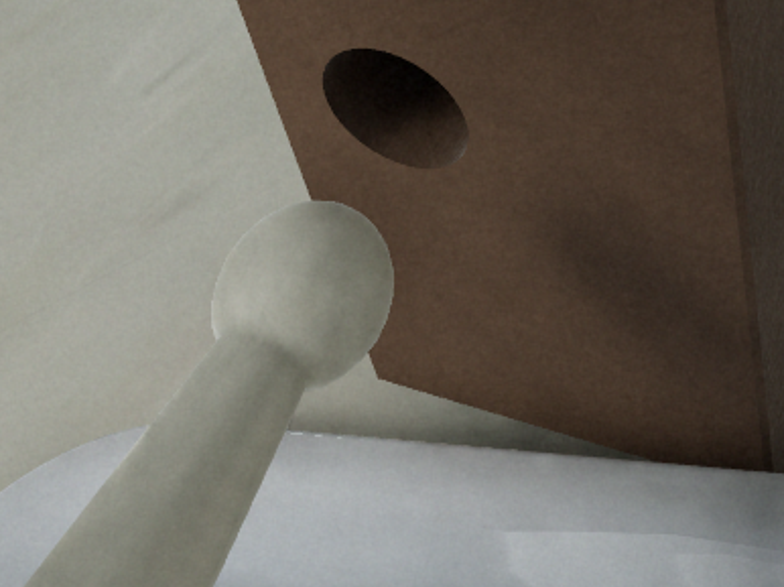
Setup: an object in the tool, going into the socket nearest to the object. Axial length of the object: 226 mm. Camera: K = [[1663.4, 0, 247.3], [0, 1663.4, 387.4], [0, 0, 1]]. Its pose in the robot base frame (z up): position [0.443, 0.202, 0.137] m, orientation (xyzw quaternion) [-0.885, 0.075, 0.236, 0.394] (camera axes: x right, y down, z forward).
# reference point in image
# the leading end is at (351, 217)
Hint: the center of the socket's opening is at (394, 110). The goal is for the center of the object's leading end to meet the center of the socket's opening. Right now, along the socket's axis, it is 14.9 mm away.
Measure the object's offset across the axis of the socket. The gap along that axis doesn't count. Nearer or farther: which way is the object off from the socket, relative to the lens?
Nearer
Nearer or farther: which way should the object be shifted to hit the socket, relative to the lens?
Farther
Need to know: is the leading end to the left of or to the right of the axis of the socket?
right
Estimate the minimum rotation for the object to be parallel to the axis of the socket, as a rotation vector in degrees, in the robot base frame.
[-3, 2, 0]
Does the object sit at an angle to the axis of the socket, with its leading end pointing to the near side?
yes
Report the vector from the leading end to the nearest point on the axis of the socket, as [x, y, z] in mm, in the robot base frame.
[-3.7, 2.3, -0.2]
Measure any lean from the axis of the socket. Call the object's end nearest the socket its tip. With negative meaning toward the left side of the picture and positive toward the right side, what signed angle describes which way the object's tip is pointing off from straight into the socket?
-3°
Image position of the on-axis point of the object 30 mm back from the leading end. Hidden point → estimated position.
(187, 485)
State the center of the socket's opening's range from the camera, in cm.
16.3 cm
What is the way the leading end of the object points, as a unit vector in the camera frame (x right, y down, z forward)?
[0.48, -0.79, 0.39]
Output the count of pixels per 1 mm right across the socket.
10.4
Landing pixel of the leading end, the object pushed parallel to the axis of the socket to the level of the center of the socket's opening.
(428, 107)
